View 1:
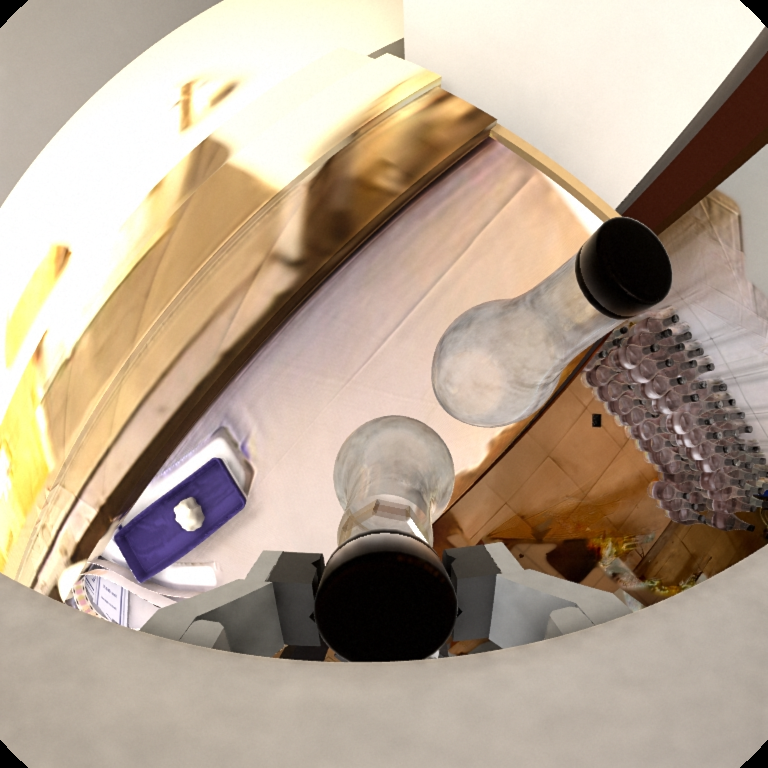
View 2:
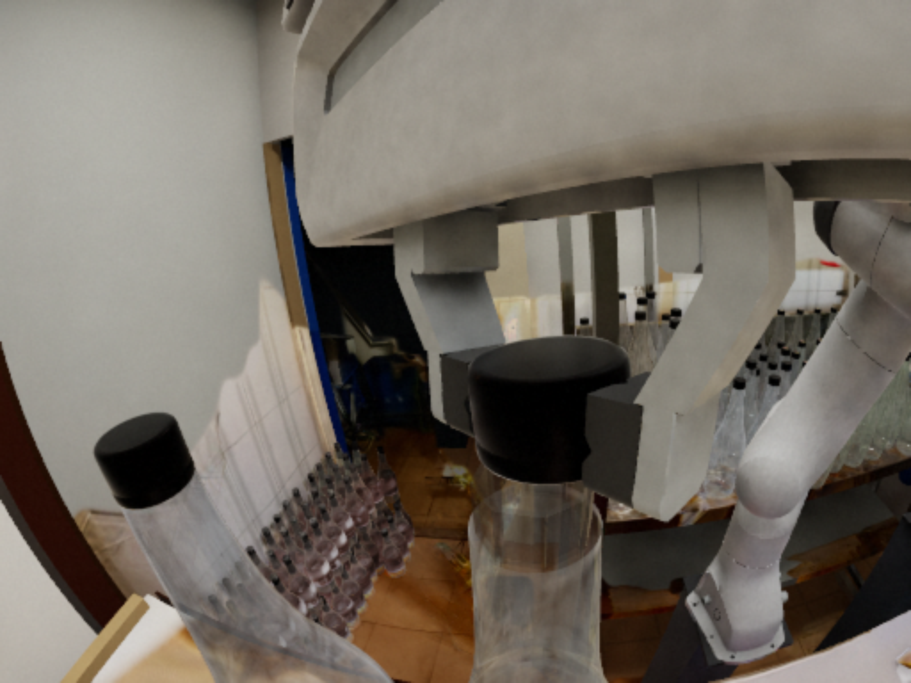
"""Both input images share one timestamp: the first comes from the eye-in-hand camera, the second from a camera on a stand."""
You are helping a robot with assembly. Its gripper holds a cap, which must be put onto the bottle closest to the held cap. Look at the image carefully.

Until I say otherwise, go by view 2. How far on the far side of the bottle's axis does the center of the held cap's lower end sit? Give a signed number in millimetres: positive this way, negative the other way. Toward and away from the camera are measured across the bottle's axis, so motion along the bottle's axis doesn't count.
5
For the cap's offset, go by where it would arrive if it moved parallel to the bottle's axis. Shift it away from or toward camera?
Toward
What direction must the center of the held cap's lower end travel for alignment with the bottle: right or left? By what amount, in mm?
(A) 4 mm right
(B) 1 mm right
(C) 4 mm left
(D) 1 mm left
C
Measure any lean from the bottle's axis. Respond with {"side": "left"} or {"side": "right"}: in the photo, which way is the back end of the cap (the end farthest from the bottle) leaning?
{"side": "left"}
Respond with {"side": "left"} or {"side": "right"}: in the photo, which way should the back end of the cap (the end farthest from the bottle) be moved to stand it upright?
{"side": "right"}
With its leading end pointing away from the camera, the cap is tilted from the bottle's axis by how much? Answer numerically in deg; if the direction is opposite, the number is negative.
-3.7
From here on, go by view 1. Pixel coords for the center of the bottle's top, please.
x=382, y=555
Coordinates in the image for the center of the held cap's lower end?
x=384, y=583
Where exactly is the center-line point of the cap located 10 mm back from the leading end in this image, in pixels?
x=385, y=602
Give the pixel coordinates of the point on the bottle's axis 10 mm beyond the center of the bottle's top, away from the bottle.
x=379, y=569
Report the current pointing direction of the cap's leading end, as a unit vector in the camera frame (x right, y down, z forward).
[-0.02, 0.11, 0.99]
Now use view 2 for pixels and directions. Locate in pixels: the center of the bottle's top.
x=533, y=475
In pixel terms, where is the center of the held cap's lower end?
x=553, y=441
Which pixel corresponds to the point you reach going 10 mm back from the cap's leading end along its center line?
x=550, y=394
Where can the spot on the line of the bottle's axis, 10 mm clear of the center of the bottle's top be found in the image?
x=532, y=430
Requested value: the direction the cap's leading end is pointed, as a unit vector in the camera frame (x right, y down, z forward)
[0.14, 0.96, 0.24]
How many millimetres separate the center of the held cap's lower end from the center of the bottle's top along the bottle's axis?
4 mm
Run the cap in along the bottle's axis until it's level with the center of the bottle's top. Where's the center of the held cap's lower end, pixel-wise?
x=553, y=460
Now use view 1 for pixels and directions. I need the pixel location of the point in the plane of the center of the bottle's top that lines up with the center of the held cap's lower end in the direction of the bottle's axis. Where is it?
x=385, y=576
